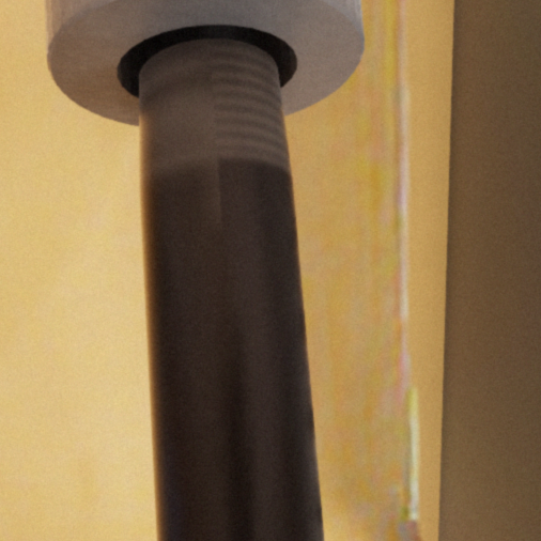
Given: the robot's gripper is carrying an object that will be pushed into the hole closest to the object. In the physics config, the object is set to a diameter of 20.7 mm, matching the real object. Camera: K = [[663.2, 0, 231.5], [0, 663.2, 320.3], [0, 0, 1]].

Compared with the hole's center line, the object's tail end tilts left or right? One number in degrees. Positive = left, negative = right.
0.1
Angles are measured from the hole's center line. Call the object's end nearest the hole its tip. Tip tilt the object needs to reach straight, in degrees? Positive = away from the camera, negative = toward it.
-3.9°
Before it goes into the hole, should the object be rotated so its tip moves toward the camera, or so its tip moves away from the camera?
It should be rotated so its tip moves toward the camera.
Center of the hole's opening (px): (207, 73)
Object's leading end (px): (208, 78)
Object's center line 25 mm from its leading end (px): (220, 252)
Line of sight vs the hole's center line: 64.3 degrees
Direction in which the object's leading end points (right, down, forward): [-0.07, -0.99, 0.16]
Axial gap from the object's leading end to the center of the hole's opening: 0.8 mm
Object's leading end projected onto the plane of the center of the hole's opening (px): (208, 73)
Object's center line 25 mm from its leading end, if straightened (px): (221, 255)
